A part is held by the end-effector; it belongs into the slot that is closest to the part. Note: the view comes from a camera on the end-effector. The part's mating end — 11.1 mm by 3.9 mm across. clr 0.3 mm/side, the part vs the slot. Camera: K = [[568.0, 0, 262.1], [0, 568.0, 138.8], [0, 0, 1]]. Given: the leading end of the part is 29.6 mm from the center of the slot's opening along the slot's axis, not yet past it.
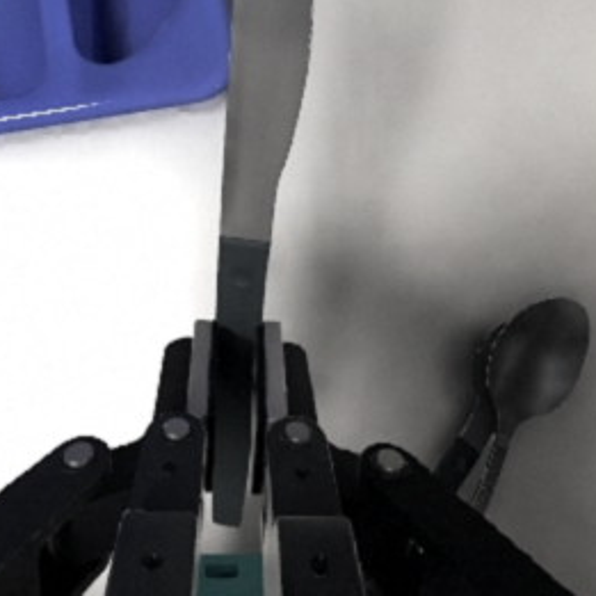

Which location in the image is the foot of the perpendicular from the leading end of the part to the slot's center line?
[224, 520]
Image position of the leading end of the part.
[226, 522]
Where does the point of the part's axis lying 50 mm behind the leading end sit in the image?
[234, 414]
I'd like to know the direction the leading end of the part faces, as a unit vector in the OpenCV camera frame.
[-0.07, 0.91, 0.40]
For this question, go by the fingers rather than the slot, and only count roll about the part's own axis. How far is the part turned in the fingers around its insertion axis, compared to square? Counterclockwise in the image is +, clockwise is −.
-10°
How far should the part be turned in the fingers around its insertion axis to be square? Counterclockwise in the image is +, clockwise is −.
10°
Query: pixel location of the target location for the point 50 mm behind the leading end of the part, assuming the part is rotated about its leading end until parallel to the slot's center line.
[232, 419]
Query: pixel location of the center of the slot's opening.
[221, 571]
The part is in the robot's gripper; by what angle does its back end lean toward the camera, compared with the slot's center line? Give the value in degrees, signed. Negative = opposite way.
-2
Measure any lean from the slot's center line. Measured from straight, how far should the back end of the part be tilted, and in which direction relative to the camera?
2°, toward the camera
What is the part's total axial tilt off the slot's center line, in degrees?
2 degrees
